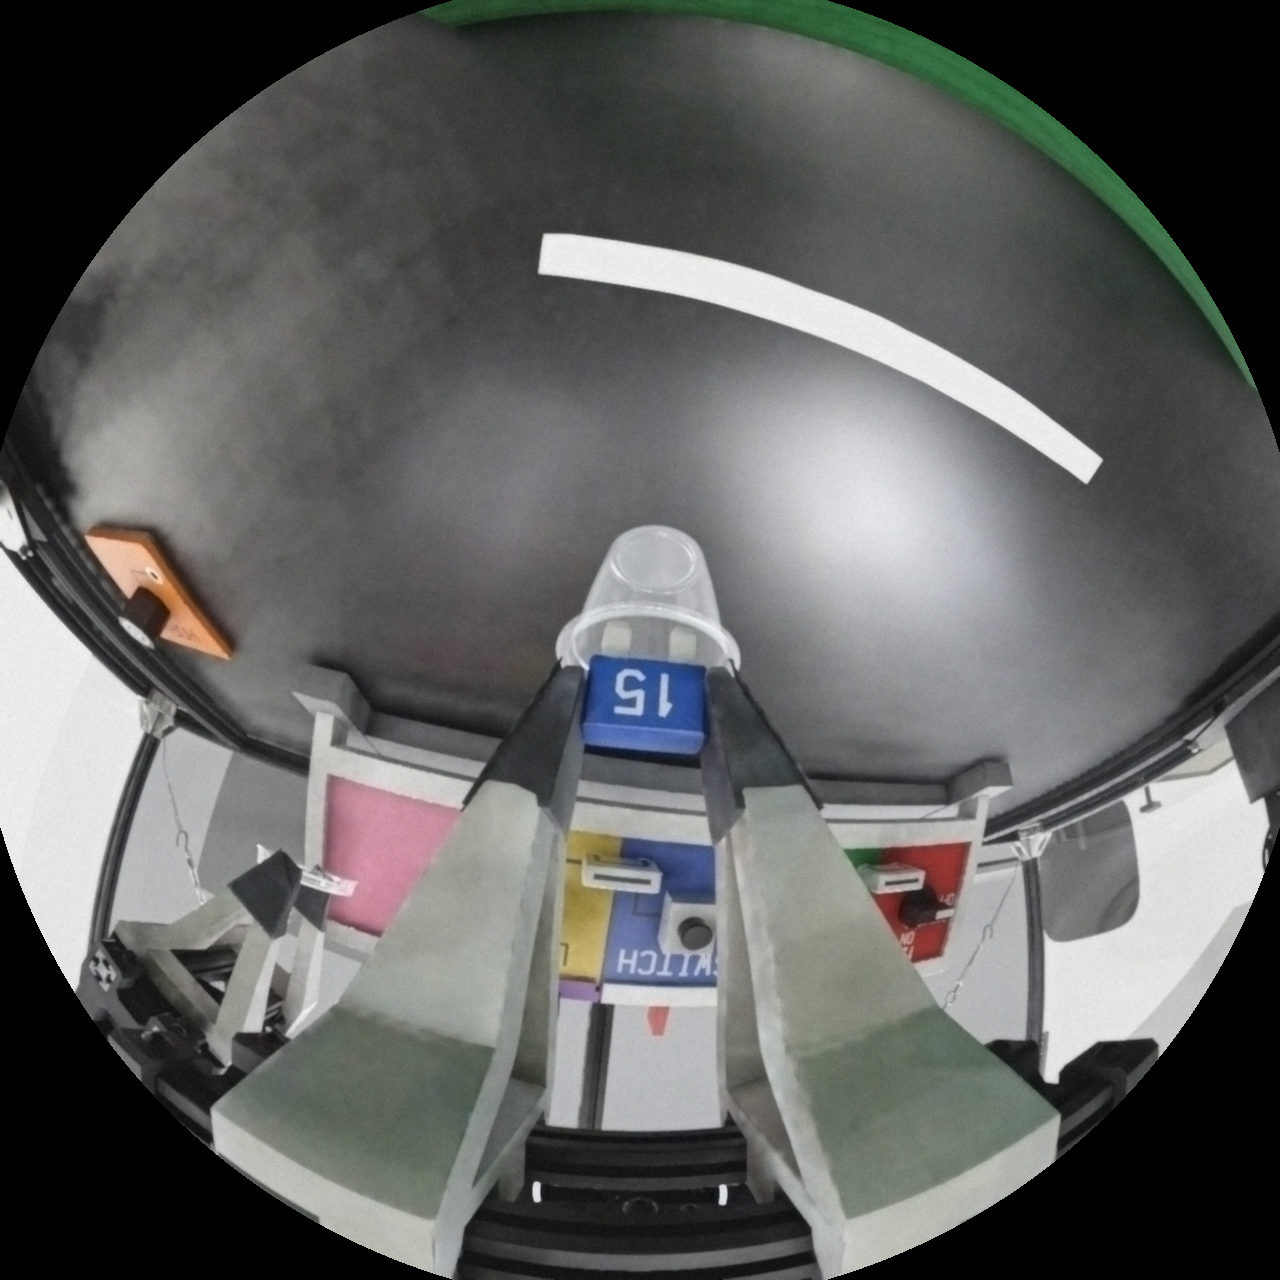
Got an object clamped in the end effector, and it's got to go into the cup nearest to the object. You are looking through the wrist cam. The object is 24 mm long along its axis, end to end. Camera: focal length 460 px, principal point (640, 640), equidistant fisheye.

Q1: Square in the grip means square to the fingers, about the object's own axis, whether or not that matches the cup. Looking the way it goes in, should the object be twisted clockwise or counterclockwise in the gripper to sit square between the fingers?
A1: It should be twisted counterclockwise in the gripper.
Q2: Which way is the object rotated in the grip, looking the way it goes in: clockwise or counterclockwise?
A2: clockwise
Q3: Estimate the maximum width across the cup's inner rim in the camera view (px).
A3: 159
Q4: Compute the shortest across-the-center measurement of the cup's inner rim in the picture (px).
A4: 85
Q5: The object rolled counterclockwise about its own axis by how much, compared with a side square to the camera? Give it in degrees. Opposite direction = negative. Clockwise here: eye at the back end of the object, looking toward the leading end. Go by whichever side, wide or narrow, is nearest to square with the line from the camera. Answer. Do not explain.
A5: -2
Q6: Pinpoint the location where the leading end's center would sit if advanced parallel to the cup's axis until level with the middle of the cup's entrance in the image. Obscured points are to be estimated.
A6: (653, 602)
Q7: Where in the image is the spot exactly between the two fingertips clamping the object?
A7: (644, 683)
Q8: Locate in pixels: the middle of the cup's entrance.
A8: (647, 666)
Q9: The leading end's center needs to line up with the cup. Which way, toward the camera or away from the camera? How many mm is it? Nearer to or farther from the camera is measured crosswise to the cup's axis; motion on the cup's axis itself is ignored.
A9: 23 mm away
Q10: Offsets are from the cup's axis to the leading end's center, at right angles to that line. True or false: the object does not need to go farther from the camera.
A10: False
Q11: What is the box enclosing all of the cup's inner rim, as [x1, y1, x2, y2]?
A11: [568, 617, 726, 703]
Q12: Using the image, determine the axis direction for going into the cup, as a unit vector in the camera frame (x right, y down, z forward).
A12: [0.08, -0.81, 0.58]
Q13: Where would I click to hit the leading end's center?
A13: (651, 623)
